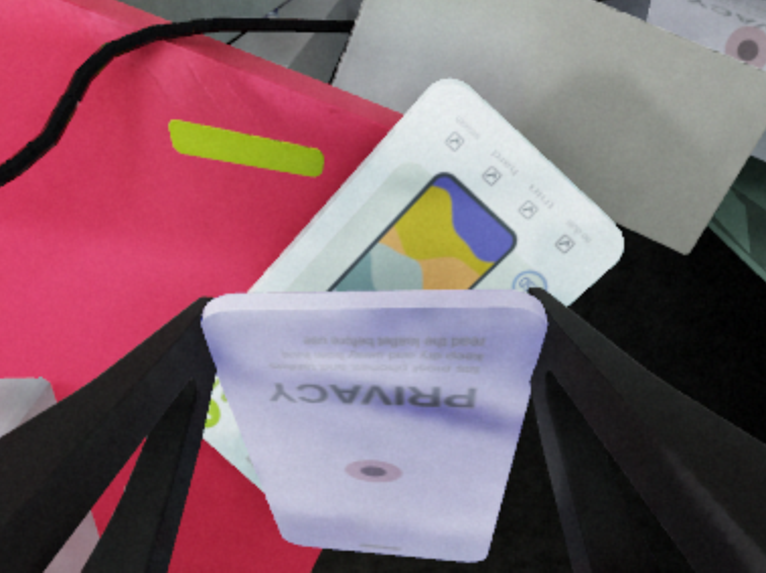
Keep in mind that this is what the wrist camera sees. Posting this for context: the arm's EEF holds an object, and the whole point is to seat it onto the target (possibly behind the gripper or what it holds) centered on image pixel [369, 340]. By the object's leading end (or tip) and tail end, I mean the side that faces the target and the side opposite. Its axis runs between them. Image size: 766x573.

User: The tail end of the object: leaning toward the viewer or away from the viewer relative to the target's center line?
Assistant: away
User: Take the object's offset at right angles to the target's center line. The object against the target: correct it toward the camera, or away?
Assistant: toward the camera
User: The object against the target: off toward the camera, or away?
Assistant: away
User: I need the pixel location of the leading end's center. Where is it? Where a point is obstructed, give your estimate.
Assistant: [375, 454]
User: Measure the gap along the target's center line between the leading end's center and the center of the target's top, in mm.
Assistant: 27.5 mm
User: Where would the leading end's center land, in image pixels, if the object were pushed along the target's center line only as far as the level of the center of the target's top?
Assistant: [379, 369]
